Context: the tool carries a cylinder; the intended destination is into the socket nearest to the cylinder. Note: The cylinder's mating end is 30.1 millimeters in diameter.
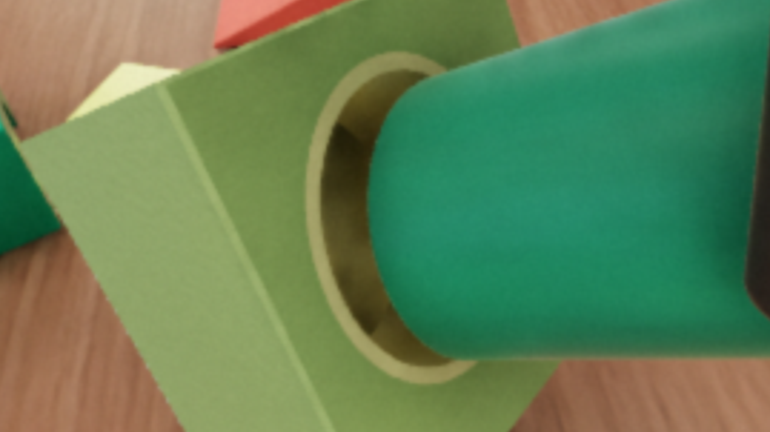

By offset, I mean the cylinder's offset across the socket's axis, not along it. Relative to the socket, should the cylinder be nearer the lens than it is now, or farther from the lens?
Nearer
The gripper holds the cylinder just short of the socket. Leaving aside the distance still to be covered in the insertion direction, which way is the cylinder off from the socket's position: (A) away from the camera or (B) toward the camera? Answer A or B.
A
